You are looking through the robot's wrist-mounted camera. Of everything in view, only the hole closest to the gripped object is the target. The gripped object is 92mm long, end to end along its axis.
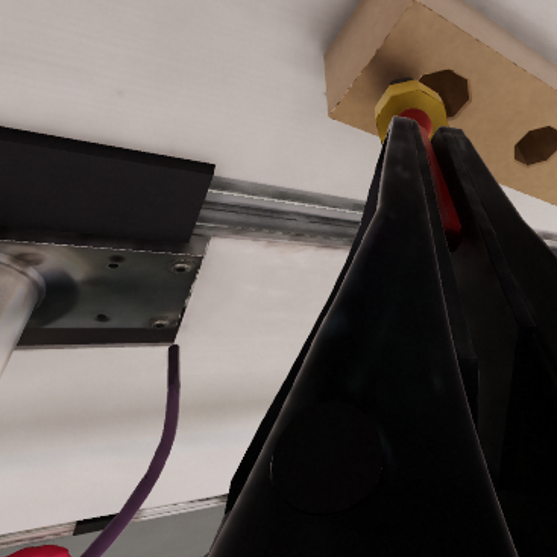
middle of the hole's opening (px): (439, 98)
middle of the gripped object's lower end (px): (405, 99)
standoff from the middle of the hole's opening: 6.5 mm
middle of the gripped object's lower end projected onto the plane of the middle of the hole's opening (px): (402, 88)
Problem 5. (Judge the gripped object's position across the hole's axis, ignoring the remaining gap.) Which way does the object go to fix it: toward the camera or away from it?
Away from the camera, 10.2 mm.
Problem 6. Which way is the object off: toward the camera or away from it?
Toward the camera, 10.2 mm.
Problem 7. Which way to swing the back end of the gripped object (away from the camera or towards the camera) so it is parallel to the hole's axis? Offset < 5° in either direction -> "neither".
away
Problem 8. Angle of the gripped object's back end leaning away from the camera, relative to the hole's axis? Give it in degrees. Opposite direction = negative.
-23
